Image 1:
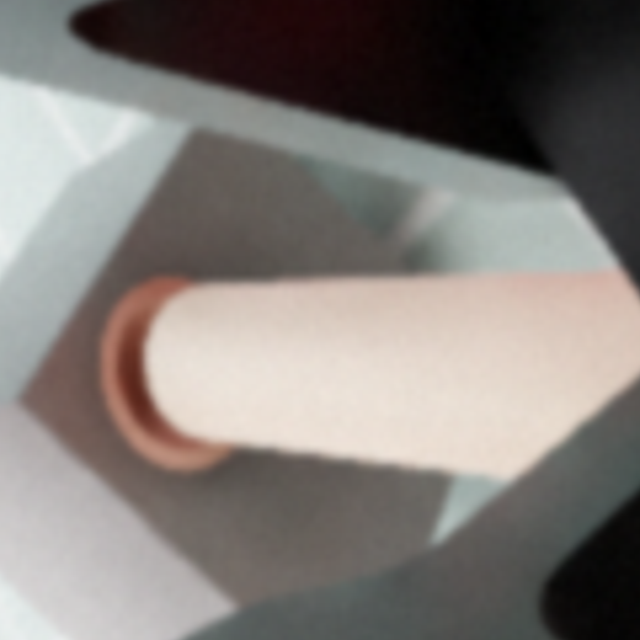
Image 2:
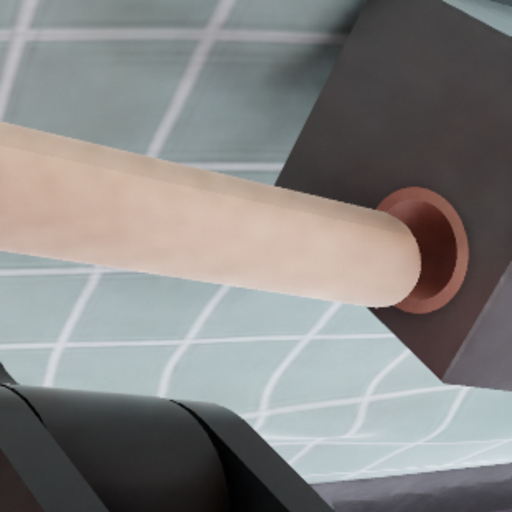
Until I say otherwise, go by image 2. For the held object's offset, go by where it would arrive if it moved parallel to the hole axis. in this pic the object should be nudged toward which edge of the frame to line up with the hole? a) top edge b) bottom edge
a
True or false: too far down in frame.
True
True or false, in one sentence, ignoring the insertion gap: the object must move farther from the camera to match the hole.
True, it must move farther from the camera.
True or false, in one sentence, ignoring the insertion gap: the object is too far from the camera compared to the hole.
False, it is not too far from the camera.
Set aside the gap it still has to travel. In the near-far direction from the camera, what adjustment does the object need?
Move it farther from the camera.
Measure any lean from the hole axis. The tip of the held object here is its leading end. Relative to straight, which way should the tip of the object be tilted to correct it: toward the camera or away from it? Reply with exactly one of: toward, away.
toward
